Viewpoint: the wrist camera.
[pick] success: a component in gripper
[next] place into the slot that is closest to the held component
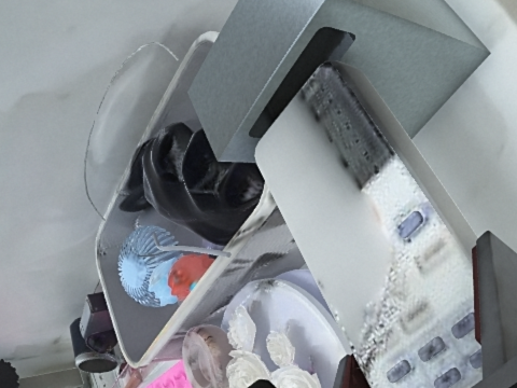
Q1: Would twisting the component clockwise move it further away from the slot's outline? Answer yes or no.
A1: Yes
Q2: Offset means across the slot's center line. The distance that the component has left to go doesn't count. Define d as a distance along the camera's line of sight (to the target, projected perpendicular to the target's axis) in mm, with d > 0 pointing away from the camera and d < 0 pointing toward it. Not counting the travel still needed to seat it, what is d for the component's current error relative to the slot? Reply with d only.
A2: 8.9
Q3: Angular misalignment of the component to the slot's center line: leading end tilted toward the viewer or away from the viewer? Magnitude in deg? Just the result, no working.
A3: 0 deg
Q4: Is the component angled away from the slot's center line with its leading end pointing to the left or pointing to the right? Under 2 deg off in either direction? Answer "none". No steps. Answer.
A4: none
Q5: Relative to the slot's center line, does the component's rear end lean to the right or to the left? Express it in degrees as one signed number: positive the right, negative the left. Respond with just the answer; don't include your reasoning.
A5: 0
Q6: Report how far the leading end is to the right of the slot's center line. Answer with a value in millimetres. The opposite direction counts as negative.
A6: -3.6
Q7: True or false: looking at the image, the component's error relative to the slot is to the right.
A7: False
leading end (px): (300, 106)
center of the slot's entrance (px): (299, 87)
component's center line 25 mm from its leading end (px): (328, 153)
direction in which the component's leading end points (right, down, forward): [-0.47, -0.81, 0.33]
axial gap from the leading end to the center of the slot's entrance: 1.6 mm
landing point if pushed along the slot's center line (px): (298, 103)
